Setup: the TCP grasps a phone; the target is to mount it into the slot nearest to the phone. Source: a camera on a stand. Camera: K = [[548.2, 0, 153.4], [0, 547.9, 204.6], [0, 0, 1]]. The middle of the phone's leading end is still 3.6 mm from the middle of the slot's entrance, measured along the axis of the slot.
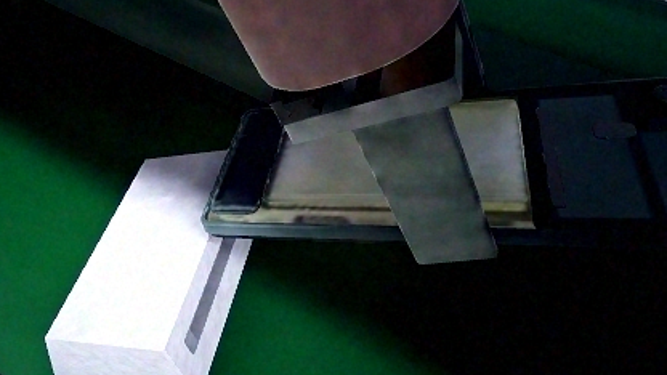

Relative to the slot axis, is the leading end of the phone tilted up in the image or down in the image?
Up
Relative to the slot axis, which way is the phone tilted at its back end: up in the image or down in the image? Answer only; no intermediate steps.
Down
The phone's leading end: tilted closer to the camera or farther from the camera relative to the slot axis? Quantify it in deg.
5 degrees closer
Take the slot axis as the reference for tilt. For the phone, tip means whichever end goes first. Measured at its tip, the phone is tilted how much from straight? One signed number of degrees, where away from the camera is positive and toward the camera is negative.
-5°
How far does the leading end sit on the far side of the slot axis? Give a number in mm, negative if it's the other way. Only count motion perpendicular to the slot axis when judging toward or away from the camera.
+0.9
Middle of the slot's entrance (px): [221, 260]
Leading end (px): [225, 167]
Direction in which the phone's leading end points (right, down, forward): [-0.88, -0.01, 0.47]
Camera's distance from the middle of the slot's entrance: 24.4 cm
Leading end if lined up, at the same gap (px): [228, 260]
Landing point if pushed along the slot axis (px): [217, 168]
